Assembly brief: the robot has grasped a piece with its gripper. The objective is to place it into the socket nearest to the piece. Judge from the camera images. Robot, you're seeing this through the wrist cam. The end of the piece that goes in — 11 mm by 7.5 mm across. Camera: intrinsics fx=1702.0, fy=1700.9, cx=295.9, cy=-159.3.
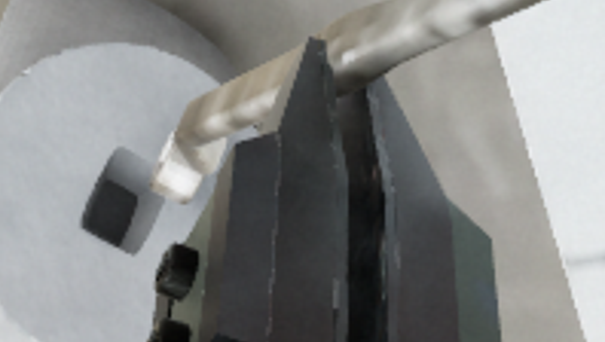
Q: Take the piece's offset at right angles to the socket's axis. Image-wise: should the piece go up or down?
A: Down
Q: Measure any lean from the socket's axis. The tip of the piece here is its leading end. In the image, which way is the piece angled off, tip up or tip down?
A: Tip up
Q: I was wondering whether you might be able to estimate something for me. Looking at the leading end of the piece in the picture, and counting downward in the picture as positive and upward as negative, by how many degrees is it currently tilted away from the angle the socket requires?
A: -4.6°
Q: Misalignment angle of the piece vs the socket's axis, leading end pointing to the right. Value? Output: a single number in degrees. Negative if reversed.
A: 1.5
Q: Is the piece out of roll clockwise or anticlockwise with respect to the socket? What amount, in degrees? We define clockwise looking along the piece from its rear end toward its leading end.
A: 2.0 degrees anticlockwise
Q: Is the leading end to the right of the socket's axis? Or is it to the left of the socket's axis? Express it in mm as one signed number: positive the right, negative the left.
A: 6.9
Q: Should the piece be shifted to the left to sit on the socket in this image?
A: Yes
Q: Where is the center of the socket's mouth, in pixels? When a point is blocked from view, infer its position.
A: (126, 200)
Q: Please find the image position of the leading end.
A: (173, 171)
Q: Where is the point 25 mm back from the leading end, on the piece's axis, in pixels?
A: (222, 149)
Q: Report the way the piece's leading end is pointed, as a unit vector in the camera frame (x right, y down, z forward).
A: [-0.36, 0.30, 0.88]
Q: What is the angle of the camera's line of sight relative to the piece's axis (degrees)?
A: 18.6
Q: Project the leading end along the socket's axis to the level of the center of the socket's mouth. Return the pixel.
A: (168, 174)
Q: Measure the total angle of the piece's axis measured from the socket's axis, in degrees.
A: 4.9
